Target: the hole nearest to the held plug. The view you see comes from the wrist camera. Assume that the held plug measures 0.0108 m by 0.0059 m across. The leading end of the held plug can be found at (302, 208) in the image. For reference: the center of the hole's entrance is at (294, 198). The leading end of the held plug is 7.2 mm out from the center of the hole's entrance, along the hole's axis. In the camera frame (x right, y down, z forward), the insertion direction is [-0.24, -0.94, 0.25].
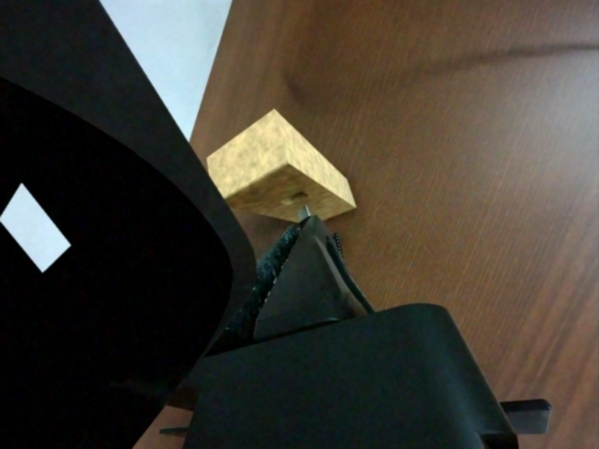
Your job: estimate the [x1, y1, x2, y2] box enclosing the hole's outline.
[280, 192, 308, 204]
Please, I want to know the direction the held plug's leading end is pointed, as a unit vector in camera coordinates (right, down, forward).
[-0.32, -0.90, 0.30]
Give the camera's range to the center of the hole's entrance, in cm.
12.7 cm
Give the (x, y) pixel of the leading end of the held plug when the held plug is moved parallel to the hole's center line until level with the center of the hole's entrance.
(299, 197)
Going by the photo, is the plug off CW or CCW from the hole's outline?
It's off 14.7° CCW.
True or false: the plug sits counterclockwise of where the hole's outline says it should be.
True.
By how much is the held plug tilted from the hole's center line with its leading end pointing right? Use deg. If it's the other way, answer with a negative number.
-4.7
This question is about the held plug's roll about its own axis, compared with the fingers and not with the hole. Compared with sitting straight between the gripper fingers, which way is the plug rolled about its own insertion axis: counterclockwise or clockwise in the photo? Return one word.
counterclockwise
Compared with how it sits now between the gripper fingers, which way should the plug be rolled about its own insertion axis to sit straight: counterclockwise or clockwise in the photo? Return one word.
clockwise
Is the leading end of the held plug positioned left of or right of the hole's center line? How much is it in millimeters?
Right, 2.9 mm
